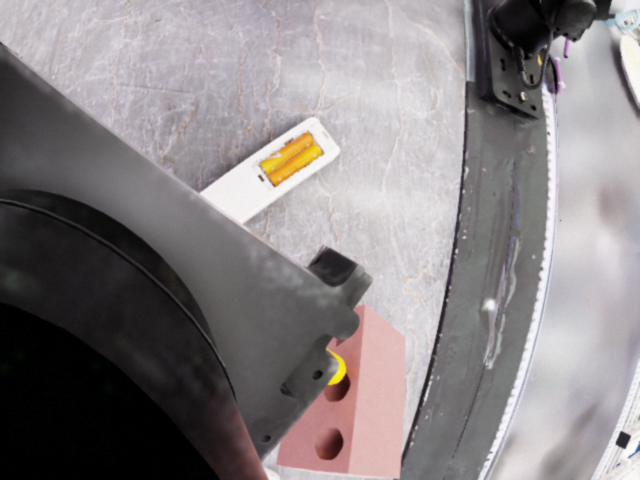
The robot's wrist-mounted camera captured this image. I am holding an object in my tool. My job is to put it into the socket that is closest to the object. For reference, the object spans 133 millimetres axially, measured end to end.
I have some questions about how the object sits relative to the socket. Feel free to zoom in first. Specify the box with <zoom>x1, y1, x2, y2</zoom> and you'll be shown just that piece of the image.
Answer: <zoom>300, 320, 400, 420</zoom>
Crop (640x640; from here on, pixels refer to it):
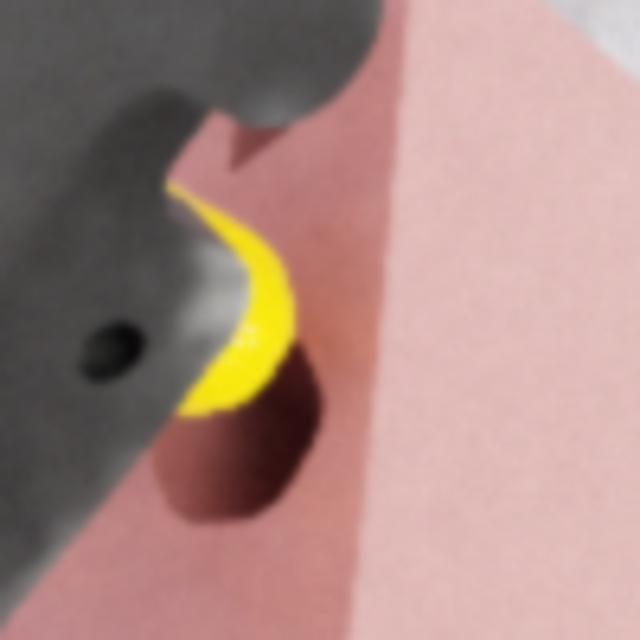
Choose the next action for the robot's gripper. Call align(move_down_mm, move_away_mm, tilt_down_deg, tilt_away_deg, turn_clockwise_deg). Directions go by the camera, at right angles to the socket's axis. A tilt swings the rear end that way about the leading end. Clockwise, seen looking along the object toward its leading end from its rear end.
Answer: align(6.5, 0.1, 1, -14, 0)
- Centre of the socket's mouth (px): (234, 425)
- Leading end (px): (259, 352)
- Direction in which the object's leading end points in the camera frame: [0.76, 0.59, 0.29]
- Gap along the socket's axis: 1.6 mm
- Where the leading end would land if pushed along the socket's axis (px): (271, 357)
